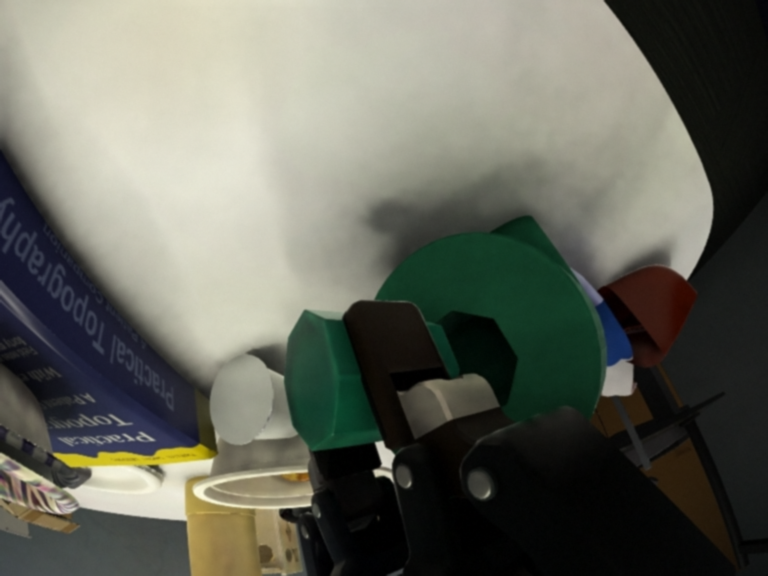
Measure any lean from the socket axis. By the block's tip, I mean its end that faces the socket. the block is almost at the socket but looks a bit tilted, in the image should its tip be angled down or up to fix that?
its tip should be angled up.
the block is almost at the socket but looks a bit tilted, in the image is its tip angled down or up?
its tip is angled down.
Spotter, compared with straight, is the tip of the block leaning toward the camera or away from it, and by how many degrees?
Toward the camera, 17°
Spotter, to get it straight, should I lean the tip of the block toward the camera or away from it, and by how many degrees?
Away from the camera, 17°
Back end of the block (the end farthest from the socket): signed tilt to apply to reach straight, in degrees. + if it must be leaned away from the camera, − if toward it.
-17°
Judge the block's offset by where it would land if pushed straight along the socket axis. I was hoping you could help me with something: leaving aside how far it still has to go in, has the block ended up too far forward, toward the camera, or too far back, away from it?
back
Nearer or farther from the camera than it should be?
farther
